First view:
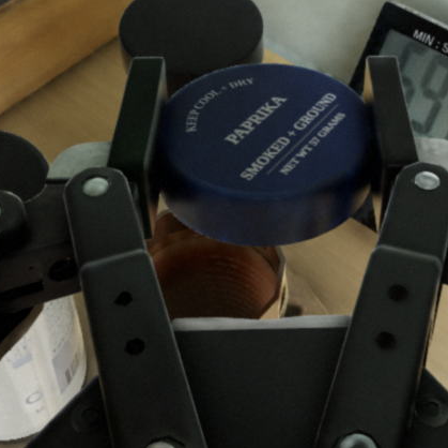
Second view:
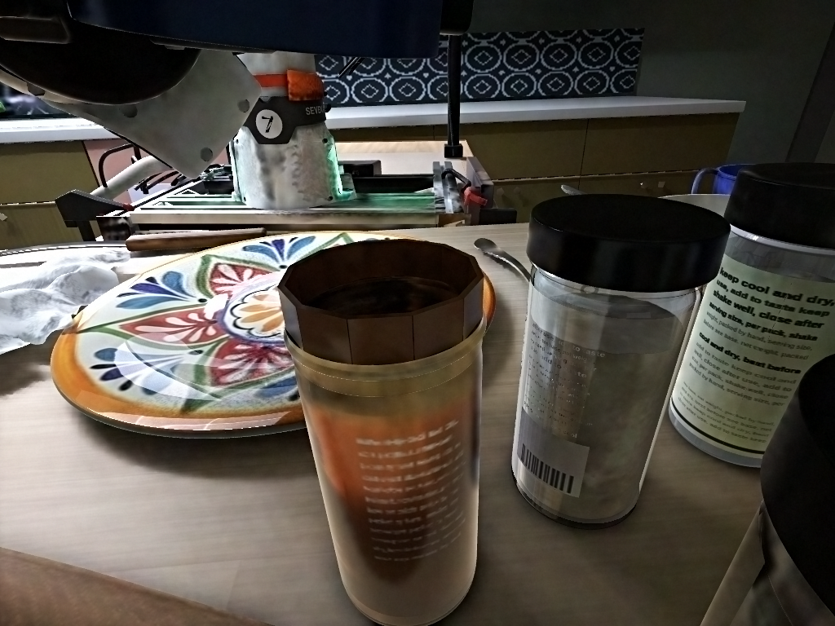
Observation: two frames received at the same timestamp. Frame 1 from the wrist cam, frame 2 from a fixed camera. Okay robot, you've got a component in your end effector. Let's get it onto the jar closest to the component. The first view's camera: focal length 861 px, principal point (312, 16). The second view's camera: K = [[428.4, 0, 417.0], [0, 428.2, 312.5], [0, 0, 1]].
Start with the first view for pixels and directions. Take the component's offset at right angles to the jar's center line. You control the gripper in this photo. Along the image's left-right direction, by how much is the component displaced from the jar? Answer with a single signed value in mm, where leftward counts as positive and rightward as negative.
-16 mm
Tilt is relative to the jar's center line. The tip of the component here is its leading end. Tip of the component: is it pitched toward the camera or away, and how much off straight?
Toward, 9.9°
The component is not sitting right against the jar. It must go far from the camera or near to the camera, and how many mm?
Far from the camera, by 3 mm.
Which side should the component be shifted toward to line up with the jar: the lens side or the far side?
the far side
